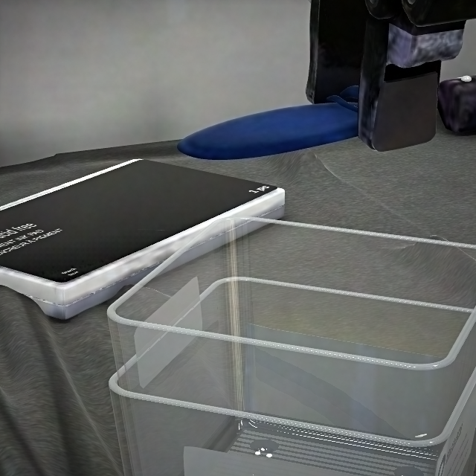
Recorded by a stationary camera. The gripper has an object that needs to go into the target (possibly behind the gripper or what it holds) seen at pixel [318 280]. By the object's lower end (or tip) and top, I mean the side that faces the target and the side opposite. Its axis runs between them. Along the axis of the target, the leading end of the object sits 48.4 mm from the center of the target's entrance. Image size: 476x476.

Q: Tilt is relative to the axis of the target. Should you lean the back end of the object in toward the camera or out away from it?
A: away

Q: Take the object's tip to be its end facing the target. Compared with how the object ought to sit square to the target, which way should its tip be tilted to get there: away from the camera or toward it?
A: Toward it

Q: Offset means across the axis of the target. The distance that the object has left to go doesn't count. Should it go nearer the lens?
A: No

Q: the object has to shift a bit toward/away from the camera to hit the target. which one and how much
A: away, 7 mm

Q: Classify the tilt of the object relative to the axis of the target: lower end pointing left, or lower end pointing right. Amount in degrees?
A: Right, 3 degrees

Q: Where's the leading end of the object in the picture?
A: (288,130)

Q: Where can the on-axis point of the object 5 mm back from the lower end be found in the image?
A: (287,114)

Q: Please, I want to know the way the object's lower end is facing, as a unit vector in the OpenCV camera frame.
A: [0.05, 0.87, 0.48]

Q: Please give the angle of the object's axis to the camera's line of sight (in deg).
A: 65 degrees

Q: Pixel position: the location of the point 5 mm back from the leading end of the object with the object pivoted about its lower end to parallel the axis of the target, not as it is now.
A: (288,113)

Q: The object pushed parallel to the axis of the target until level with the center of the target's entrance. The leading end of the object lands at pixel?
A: (284,288)
